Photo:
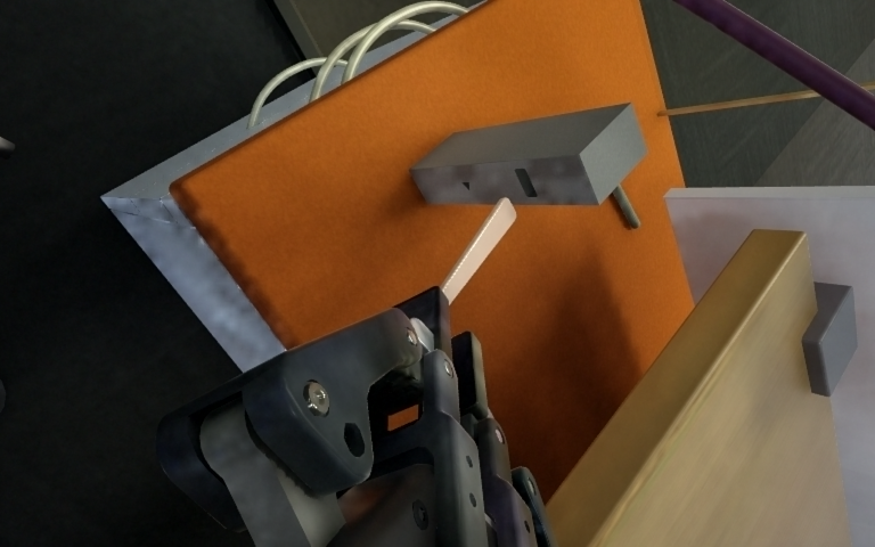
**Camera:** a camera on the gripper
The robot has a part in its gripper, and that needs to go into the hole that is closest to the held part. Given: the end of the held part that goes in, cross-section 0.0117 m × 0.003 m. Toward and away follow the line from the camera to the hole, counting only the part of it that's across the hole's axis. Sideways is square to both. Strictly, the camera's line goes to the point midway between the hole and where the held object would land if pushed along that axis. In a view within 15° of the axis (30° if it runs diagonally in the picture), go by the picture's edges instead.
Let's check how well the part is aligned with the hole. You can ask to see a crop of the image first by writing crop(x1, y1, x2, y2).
crop(430, 120, 600, 290)
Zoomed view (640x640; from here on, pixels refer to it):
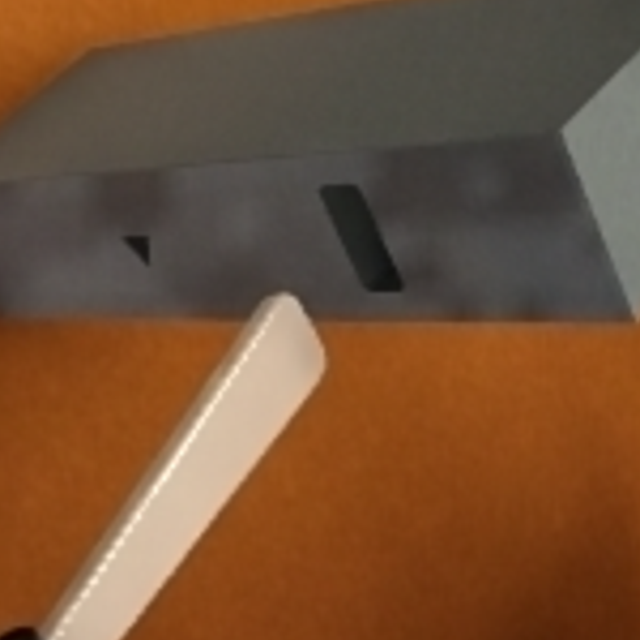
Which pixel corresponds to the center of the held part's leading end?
[302, 324]
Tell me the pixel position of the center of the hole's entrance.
[361, 239]
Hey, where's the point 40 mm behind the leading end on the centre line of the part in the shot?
[137, 552]
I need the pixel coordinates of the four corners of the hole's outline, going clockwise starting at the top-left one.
[315, 185], [357, 182], [407, 292], [364, 292]
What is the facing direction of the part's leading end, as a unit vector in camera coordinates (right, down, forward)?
[0.51, -0.67, 0.53]
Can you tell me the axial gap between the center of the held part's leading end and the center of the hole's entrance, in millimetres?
22.1 mm
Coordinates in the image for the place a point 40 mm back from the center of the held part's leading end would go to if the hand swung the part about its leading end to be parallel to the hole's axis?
[81, 540]
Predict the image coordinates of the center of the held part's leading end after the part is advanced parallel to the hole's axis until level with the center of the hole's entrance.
[412, 217]
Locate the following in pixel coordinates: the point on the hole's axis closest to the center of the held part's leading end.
[253, 342]
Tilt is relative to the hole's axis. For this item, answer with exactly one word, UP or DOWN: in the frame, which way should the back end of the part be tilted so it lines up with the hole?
UP
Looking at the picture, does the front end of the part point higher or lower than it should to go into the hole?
higher
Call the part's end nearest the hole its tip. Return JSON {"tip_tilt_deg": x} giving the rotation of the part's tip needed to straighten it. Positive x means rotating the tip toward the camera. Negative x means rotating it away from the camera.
{"tip_tilt_deg": 9}
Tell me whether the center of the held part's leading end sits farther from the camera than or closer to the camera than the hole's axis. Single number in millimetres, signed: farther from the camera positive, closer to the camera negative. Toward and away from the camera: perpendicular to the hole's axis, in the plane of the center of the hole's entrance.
-10.2
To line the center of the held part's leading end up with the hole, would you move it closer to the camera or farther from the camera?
Farther
